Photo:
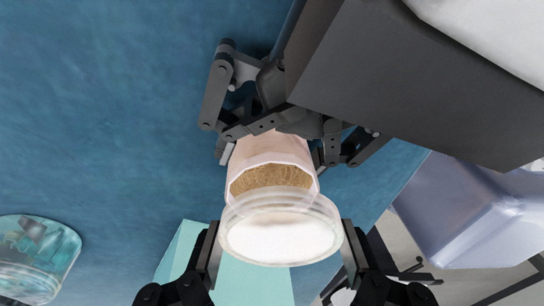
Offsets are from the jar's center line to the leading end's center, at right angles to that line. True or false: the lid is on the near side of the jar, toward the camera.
True
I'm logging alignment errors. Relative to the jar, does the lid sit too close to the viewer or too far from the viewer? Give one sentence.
It sits too close to the viewer.
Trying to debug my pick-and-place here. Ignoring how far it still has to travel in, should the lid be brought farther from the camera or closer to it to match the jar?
Farther
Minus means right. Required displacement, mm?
4.1 mm
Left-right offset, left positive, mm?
-4.1 mm
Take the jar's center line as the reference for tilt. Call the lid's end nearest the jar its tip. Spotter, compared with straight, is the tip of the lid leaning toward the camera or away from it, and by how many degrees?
Toward the camera, 2°
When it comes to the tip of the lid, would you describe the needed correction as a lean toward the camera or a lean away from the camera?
Away
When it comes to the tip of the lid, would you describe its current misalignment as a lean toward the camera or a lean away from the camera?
Toward
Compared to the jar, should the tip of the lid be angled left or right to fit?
Left.
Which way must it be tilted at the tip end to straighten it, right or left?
left
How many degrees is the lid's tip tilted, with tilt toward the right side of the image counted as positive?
6°
